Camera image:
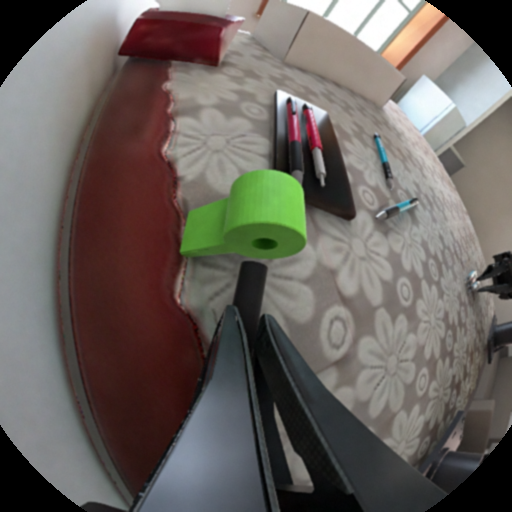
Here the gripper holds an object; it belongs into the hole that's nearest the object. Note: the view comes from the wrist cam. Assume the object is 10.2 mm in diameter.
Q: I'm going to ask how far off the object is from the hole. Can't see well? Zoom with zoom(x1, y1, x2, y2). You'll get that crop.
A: zoom(150, 180, 330, 360)
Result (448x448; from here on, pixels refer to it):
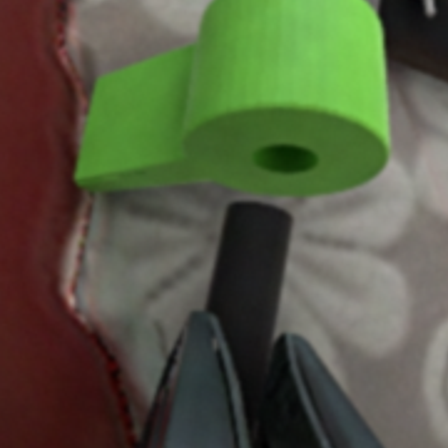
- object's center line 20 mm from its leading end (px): [234, 348]
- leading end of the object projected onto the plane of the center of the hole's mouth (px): [264, 143]
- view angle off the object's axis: 71 deg
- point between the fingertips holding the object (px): [230, 356]
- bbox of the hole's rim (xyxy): [251, 144, 319, 173]
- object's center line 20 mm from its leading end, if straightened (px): [250, 351]
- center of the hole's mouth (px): [285, 159]
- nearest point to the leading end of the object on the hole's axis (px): [282, 227]
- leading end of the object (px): [259, 214]

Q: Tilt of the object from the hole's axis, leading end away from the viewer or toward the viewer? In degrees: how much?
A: away, 1 deg
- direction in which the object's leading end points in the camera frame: [0.17, -0.91, 0.38]

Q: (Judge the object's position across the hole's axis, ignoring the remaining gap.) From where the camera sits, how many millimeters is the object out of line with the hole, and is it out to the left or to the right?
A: 4 mm, to the left

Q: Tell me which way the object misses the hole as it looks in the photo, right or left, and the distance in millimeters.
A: Left, 4 millimeters

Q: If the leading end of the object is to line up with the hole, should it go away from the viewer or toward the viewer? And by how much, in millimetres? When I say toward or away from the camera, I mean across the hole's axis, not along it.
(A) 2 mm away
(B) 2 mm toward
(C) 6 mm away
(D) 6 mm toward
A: C

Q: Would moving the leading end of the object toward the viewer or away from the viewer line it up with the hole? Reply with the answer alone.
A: away
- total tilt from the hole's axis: 7 deg
